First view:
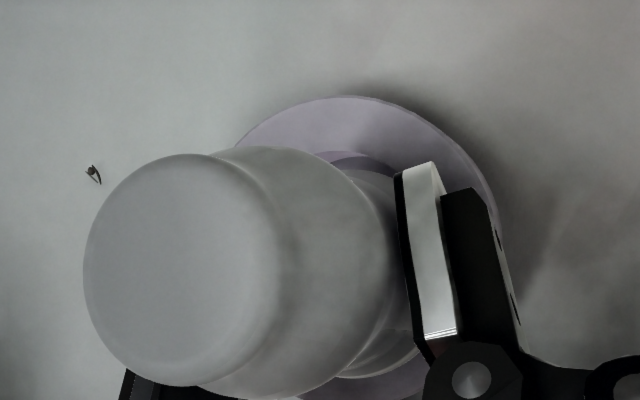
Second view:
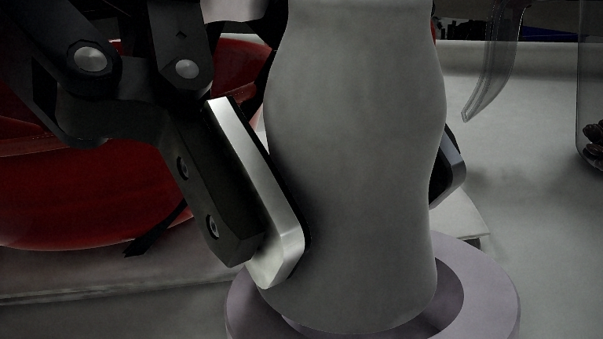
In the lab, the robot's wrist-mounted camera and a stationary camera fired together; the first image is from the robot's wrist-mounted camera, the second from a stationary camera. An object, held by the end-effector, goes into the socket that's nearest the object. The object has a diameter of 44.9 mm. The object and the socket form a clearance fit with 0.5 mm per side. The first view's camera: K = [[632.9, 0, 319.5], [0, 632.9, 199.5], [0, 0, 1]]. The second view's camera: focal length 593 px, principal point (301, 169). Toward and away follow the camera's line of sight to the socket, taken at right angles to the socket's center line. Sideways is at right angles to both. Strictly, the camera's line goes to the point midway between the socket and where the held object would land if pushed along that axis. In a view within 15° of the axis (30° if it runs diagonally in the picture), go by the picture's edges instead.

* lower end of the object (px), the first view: (349, 271)
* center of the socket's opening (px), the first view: (335, 251)
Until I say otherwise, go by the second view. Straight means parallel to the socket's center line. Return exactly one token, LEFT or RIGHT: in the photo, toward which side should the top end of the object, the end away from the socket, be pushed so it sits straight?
LEFT
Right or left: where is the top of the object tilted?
right
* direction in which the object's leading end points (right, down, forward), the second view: [-0.01, 0.88, 0.47]
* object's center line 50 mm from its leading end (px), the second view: (355, 78)
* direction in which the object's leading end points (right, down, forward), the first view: [0.35, 0.11, 0.93]
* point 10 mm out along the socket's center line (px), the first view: (322, 255)
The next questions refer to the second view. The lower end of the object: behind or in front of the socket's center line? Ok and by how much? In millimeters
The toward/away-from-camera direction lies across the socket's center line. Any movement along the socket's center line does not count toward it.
behind, 2.0 mm
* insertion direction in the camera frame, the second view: [0.07, 0.92, 0.38]
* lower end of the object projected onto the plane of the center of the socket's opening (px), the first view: (354, 269)
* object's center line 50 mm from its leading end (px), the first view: (243, 269)
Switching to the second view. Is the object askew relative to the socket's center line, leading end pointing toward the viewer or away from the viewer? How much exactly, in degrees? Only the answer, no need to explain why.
away, 5°
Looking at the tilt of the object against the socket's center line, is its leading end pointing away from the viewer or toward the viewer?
away
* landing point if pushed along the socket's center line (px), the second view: (345, 284)
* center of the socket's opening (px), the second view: (367, 288)
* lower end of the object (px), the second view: (344, 270)
